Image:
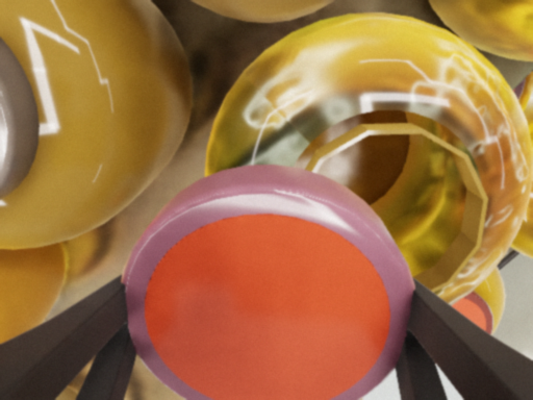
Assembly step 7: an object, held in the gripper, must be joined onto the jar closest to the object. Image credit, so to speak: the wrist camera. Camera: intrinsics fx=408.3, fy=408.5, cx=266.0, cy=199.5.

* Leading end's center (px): (268, 287)
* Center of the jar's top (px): (388, 224)
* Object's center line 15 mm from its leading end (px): (266, 324)
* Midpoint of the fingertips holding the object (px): (268, 287)
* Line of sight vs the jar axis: 27°
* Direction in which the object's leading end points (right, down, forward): [0.04, -0.40, 0.92]
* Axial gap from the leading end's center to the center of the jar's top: 22 mm
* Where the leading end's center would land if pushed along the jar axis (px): (269, 251)
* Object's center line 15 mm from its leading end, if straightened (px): (267, 320)

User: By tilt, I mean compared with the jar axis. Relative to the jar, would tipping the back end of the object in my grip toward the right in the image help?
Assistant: Yes

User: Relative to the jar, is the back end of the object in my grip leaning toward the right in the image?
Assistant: No

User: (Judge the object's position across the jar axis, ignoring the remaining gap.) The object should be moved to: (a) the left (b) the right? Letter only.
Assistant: b

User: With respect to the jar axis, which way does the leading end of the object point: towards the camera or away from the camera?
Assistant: Towards
